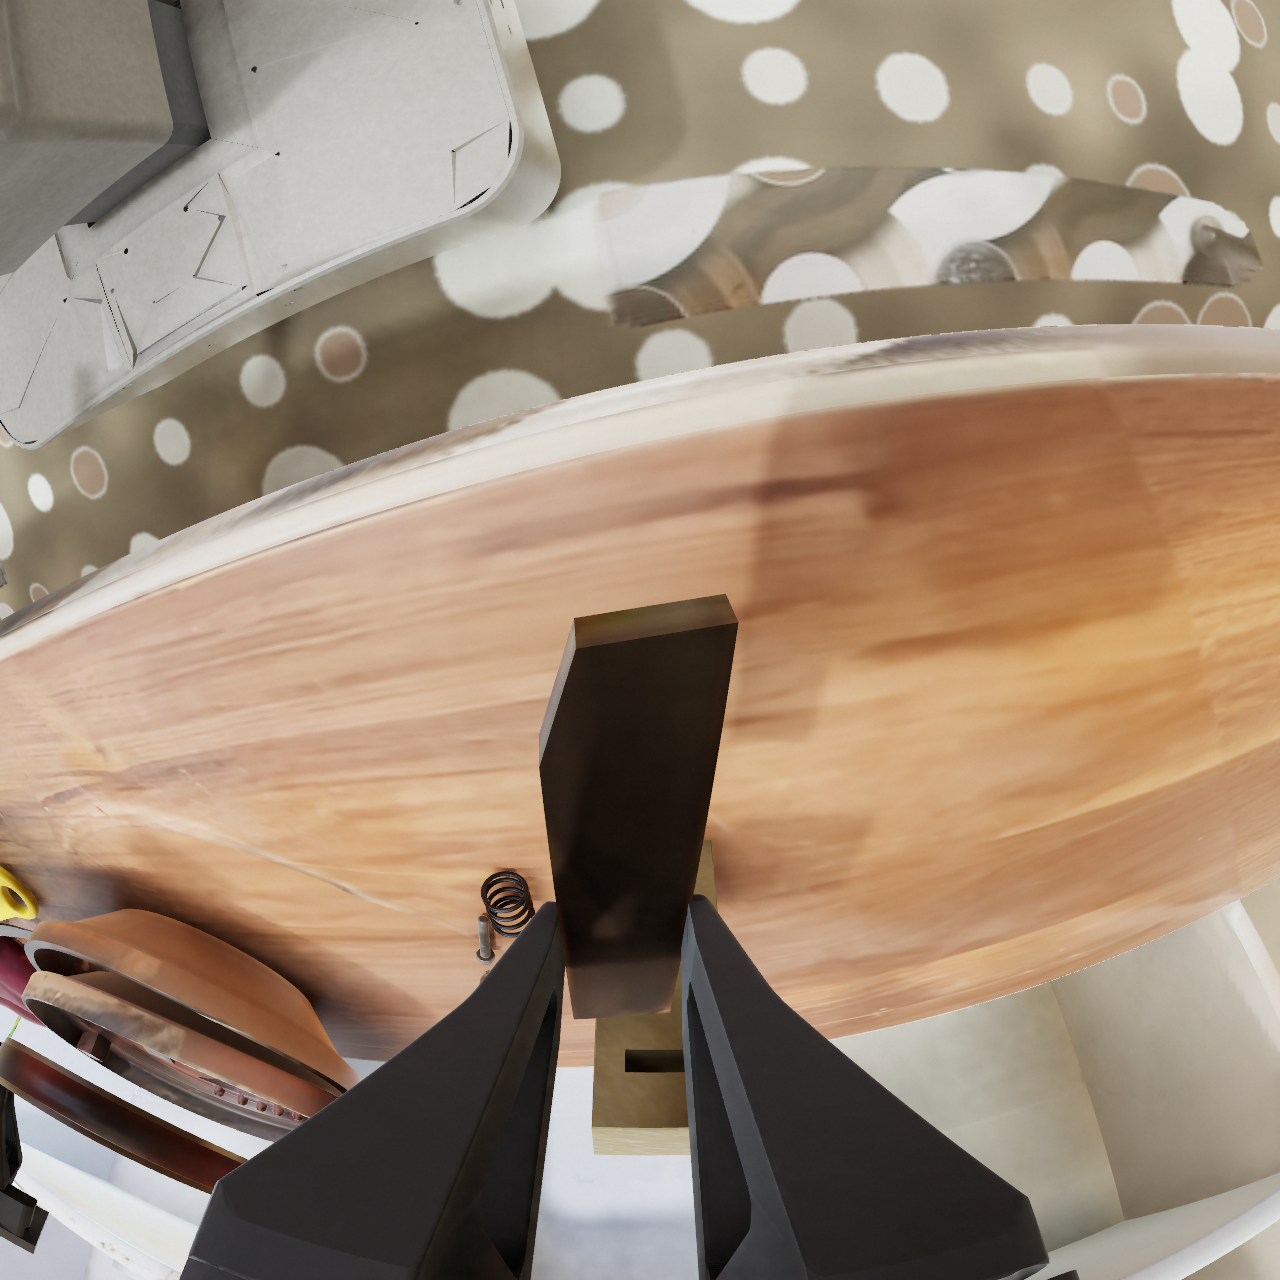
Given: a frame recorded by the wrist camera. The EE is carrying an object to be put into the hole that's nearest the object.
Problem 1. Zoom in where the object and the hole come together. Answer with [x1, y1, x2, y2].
[420, 810, 800, 1190]
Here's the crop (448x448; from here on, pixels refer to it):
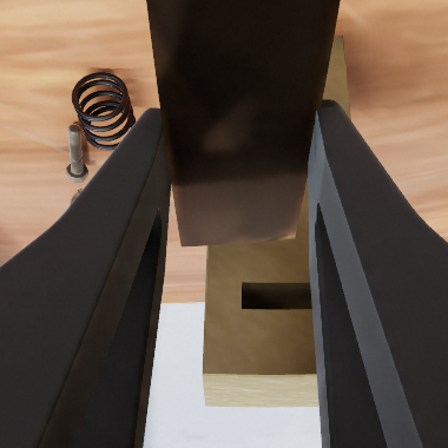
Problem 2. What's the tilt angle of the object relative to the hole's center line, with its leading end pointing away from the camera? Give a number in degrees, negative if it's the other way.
-1
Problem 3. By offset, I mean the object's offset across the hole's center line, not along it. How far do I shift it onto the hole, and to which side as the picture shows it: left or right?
12.9 mm to the right
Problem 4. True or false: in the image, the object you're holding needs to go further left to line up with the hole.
False
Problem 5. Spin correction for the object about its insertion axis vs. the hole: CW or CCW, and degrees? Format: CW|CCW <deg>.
CW 7
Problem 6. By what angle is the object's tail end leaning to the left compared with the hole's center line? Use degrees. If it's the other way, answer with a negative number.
1
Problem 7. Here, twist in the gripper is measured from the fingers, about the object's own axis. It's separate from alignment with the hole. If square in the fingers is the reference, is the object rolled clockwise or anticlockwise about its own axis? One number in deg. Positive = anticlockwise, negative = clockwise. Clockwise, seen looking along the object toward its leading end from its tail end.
7
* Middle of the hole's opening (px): [291, 295]
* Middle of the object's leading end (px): [236, 230]
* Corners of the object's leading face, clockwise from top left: [179, 219], [290, 210], [294, 238], [181, 248]
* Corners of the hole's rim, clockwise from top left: [241, 282], [339, 281], [341, 308], [241, 309]
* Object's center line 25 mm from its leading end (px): [238, 169]
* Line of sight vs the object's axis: 23°
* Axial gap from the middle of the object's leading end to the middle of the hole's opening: 34.4 mm
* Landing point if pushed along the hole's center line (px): [233, 286]
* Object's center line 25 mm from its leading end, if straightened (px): [240, 170]
